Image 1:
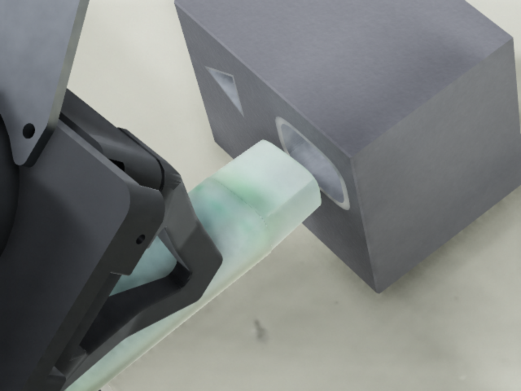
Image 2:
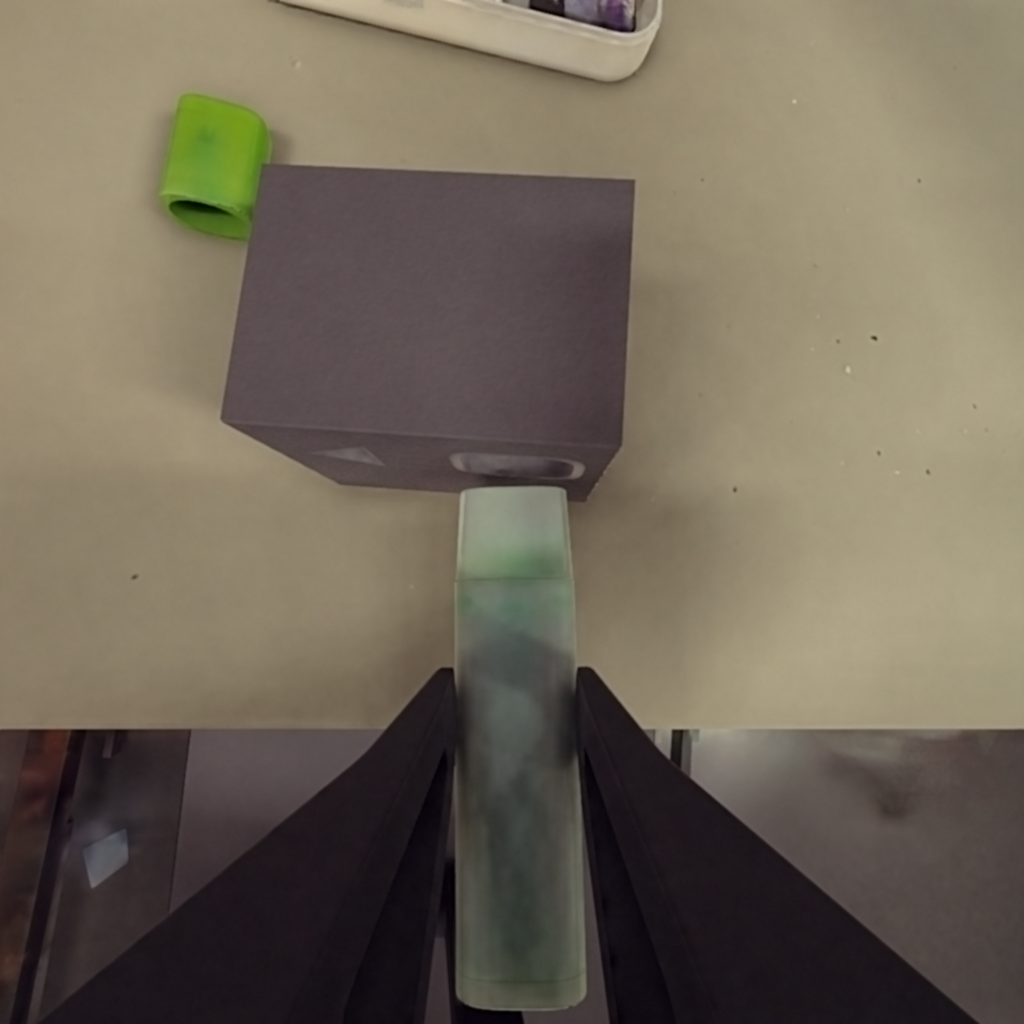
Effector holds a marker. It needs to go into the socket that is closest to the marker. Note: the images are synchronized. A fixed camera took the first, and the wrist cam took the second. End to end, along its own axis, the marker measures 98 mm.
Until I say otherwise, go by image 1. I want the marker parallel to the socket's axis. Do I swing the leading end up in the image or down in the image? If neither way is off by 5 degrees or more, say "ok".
ok
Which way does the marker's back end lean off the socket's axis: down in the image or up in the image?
down
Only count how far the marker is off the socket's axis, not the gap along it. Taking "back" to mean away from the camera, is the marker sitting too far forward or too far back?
too far forward
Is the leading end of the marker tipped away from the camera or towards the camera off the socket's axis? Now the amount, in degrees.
6 degrees away
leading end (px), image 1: (290, 172)
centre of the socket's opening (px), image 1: (312, 163)
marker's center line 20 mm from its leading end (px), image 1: (239, 214)
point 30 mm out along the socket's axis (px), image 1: (229, 224)
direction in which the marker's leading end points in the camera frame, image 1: [0.72, -0.58, 0.37]
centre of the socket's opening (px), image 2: (517, 467)
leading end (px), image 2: (513, 495)
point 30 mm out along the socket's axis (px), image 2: (507, 592)
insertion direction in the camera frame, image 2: [0.08, -0.99, 0.14]
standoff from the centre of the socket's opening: 7.3 mm
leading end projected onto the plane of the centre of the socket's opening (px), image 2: (515, 464)
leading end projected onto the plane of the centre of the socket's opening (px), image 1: (310, 158)
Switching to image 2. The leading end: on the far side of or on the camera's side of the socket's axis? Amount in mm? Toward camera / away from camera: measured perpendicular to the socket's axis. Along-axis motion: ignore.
2.2 mm to the camera's side
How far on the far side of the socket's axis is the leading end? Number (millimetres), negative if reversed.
-2.2
